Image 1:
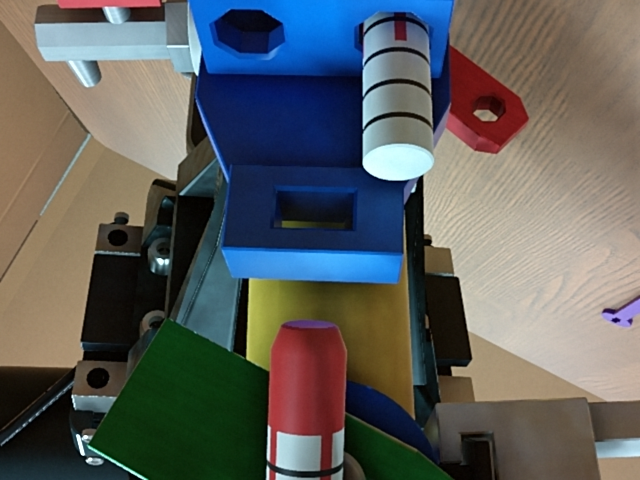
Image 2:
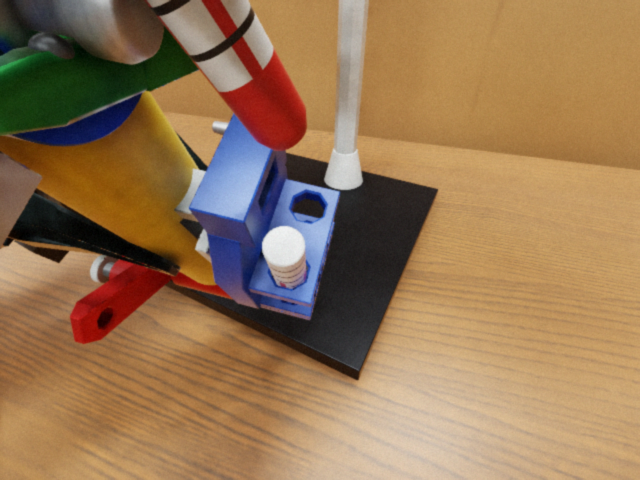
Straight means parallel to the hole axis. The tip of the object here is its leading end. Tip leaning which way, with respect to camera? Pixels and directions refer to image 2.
Toward the camera.
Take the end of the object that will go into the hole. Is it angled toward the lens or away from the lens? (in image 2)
Toward the lens
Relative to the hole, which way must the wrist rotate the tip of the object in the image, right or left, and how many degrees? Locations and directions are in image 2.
Left, 24 degrees
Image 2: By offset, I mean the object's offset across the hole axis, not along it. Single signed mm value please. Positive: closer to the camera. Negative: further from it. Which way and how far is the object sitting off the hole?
9.4
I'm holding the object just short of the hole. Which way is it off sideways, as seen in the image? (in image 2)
Left.
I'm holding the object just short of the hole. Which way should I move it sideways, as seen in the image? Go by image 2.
Right.
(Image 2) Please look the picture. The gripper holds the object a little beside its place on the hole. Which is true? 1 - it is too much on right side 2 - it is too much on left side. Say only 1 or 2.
2
